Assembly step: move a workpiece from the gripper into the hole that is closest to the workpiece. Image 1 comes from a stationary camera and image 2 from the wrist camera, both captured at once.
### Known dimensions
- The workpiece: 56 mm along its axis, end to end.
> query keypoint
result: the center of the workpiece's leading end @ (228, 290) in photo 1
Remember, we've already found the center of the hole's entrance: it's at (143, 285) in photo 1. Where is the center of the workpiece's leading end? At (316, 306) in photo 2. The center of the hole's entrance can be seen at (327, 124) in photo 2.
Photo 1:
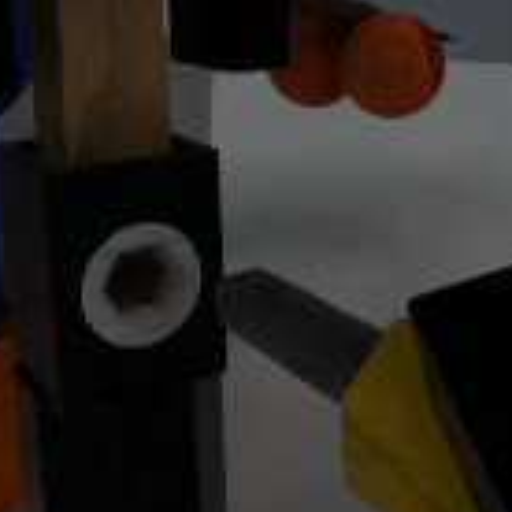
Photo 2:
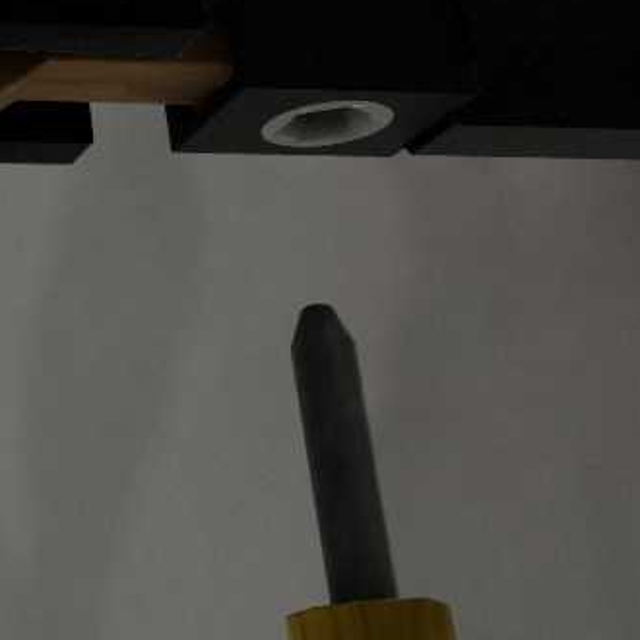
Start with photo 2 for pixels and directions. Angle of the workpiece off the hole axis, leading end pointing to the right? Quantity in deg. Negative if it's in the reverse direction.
1
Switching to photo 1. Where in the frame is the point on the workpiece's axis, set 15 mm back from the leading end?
(318, 343)
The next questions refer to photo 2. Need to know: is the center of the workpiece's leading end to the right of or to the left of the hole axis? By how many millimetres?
4 mm left
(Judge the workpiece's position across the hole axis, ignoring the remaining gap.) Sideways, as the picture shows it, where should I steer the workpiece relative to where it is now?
Further right
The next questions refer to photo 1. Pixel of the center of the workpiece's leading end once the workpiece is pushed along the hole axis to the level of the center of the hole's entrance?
(145, 237)
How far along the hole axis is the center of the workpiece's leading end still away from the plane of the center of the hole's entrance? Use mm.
20 mm
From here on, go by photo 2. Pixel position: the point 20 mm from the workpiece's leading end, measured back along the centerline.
(351, 516)
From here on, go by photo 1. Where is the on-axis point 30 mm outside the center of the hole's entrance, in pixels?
(283, 389)
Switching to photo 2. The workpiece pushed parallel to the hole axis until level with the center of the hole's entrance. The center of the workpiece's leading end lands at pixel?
(283, 121)
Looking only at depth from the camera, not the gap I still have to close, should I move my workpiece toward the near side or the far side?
Toward the far side.
